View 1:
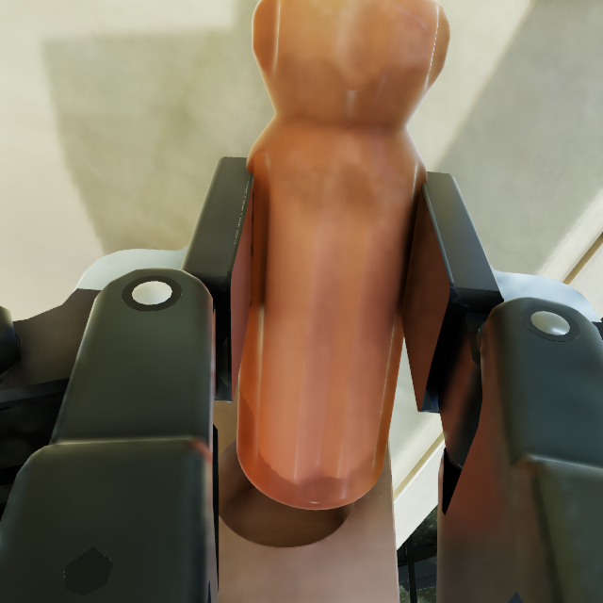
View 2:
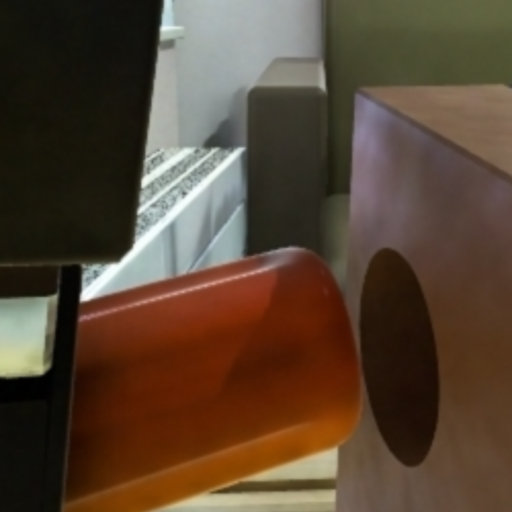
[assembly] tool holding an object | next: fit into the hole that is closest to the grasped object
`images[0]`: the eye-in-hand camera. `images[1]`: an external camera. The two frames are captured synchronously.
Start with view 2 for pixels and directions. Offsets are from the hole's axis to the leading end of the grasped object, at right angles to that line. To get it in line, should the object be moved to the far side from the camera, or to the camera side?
To the camera side, 4.0 mm.

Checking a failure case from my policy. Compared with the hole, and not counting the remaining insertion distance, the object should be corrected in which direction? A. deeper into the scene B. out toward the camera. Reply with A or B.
B

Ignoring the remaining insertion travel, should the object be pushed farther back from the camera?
No.

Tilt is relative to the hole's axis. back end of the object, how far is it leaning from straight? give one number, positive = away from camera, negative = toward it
+6°

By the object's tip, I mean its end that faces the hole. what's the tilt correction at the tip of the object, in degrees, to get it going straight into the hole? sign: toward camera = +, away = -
-6°

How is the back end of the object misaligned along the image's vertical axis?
Tilted down

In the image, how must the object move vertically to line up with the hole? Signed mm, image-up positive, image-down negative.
-4.0 mm

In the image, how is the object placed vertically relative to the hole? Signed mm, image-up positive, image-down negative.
+4.0 mm

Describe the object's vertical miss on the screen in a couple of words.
Too far up
